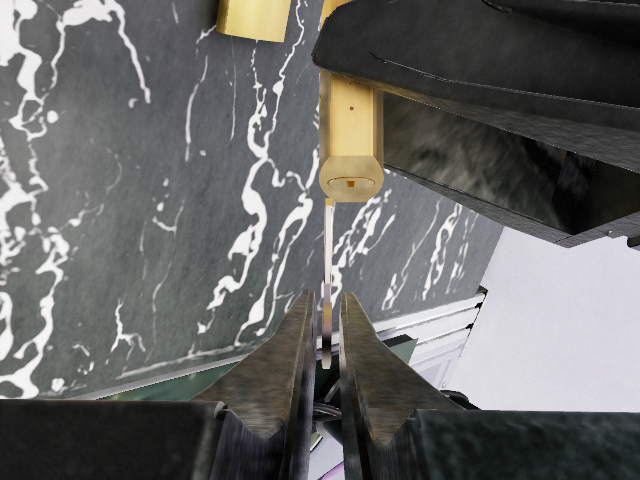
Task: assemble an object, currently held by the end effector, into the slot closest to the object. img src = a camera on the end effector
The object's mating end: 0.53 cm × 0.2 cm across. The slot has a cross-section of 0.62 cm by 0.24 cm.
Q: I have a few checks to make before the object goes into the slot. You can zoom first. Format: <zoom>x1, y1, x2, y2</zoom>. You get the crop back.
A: <zoom>230, 130, 410, 310</zoom>
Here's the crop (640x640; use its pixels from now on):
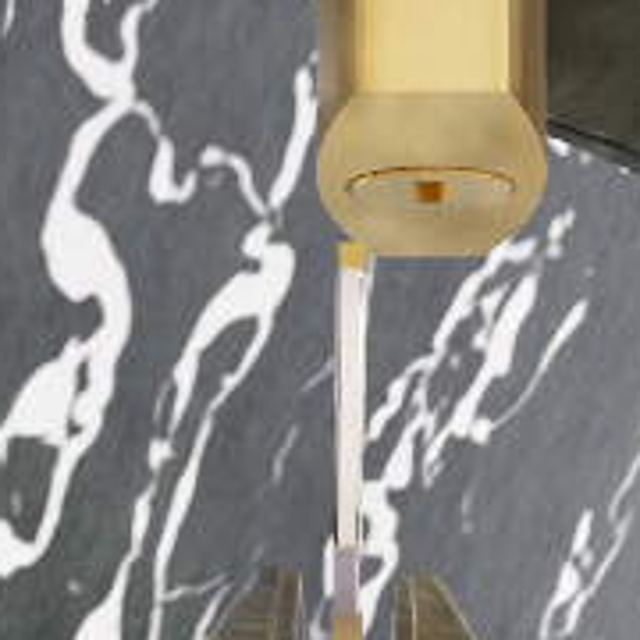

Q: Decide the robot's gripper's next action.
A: Swing the object's rear end 9° toward the camera, pivoting on its leading end. Shift the object 5.4 mm right. Then slide it straight in.

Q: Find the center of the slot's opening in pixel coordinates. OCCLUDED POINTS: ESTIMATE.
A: [430, 191]

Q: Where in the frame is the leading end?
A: [351, 243]

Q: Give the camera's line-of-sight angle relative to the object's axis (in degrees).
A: 88°

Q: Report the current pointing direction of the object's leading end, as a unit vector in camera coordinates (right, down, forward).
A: [0.01, -1.00, -0.03]

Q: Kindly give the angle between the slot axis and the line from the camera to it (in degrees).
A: 77°

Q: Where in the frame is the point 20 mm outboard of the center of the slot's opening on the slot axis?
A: [429, 480]

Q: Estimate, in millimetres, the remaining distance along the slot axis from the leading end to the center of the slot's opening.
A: 3.6 mm

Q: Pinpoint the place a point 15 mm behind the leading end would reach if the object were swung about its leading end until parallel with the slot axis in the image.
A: [349, 460]

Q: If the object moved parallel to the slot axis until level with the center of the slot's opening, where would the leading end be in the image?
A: [352, 191]

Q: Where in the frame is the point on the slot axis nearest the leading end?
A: [430, 243]

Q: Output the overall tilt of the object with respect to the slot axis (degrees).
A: 9°
